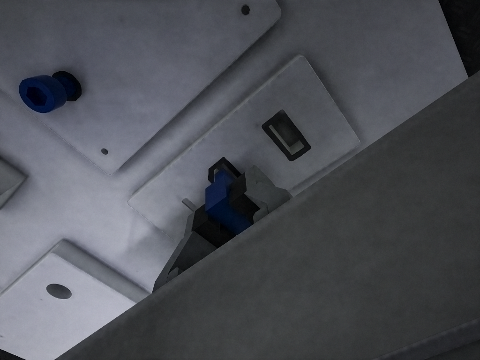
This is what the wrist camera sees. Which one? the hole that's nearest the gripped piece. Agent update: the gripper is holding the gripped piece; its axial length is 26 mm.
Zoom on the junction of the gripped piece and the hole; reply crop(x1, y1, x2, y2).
crop(180, 140, 280, 240)
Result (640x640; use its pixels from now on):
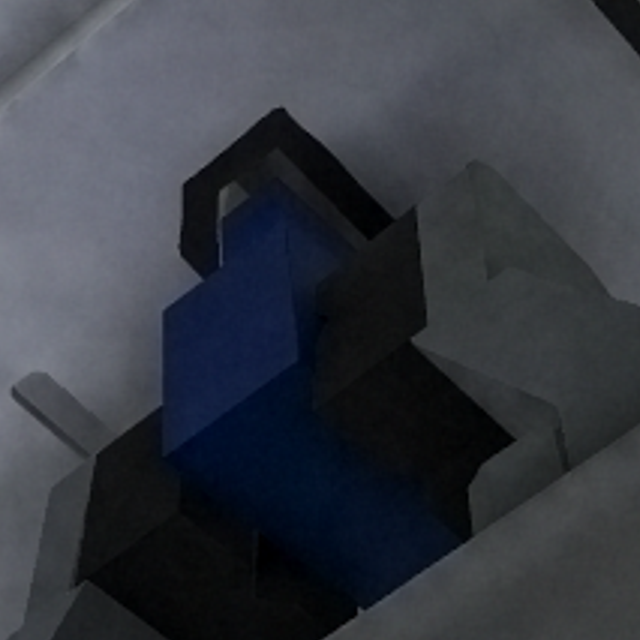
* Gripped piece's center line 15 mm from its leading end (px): (323, 389)
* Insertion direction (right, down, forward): [0.04, -0.52, 0.85]
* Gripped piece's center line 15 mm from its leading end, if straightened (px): (293, 377)
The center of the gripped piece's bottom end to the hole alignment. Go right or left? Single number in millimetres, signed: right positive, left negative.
-0.1
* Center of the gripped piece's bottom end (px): (308, 267)
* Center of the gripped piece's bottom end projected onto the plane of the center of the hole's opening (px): (310, 257)
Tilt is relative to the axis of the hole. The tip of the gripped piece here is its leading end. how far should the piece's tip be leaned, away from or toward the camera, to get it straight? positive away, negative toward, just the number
+3°
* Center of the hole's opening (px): (308, 260)
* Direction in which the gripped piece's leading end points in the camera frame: [-0.11, -0.58, 0.81]
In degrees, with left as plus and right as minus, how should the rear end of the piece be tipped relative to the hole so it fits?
+9°
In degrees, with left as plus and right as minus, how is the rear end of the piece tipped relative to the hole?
-9°
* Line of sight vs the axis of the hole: 32 degrees
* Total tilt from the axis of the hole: 9 degrees
